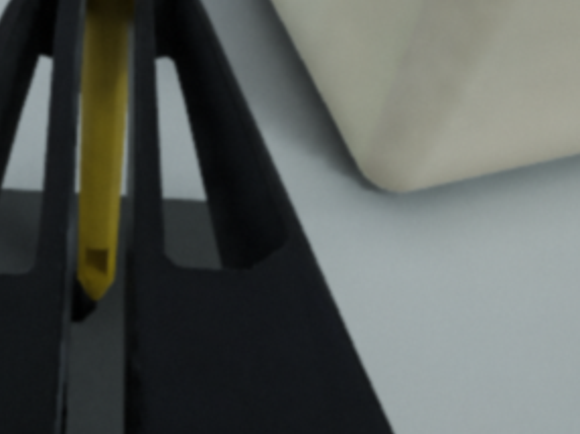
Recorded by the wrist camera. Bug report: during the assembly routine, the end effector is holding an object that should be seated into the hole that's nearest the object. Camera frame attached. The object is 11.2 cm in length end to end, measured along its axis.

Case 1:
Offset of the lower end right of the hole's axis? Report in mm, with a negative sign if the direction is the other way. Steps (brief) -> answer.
Lower end at [95, 294], hole at [71, 296]
Gap along the axis ≈ 1.9 mm
Pushed straight in, it lands at [94, 298]
Its miss has a component of 23.1 px right
Scale that way ≈ 4.9 px/mm
Offset = 23.1 / 4.9 = 4.7 mm
Answer: +4.7
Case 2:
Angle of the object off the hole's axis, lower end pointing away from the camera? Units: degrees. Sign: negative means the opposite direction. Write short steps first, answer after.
Lower end at [95, 294]
50 mm back along its center line: [101, 159]
If it were straight, that would be at [107, 157]
The difference has a component of 2.6 px towards the camera
At about 5.29 px/mm, that's 2.6 / 5.29 = 0.5 mm
Its back end leans asin(0.5 / 50) = 1° that way, so its lower end points away from the camera
Answer: +1
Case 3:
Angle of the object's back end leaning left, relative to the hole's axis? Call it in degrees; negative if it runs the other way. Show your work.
Lower end at [95, 294]
50 mm back along its center line: [101, 159]
If it were straight, that would be at [107, 157]
The difference has a component of 5.4 px left
At about 6.07 px/mm, that's 5.4 / 6.07 = 0.9 mm
Its back end leans asin(0.9 / 50) = 1° that way, so its lower end points right
Answer: +1
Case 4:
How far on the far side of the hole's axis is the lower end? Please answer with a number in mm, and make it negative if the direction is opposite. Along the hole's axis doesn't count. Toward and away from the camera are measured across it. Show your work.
Lower end at [95, 294], hole at [71, 296]
Gap along the axis ≈ 1.9 mm
Pushed straight in, it lands at [94, 298]
Its miss has a component of 0.7 px towards the camera
Scale that way ≈ 4.82 px/mm
Offset = 0.7 / 4.82 = 0.1 mm
Answer: -0.1
